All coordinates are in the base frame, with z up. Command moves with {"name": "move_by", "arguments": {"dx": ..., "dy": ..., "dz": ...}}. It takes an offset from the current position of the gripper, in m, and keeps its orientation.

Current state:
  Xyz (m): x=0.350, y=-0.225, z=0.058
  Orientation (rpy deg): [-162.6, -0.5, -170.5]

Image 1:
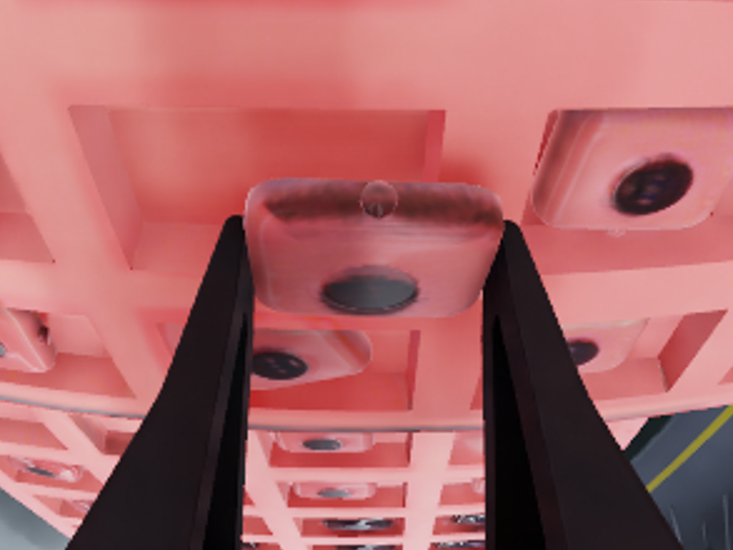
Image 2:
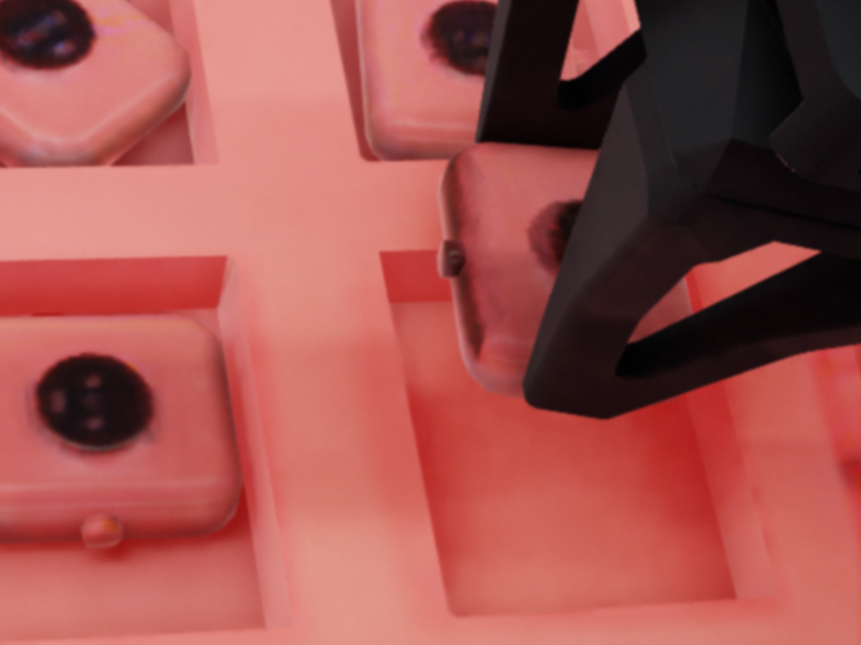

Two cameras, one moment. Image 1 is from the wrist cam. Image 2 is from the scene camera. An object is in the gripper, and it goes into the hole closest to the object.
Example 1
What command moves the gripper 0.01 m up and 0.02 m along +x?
{"name": "move_by", "arguments": {"dx": 0.020, "dy": 0.000, "dz": 0.010}}
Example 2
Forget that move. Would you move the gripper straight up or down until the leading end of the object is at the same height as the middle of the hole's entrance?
{"name": "move_by", "arguments": {"dx": 0.000, "dy": 0.000, "dz": -0.007}}
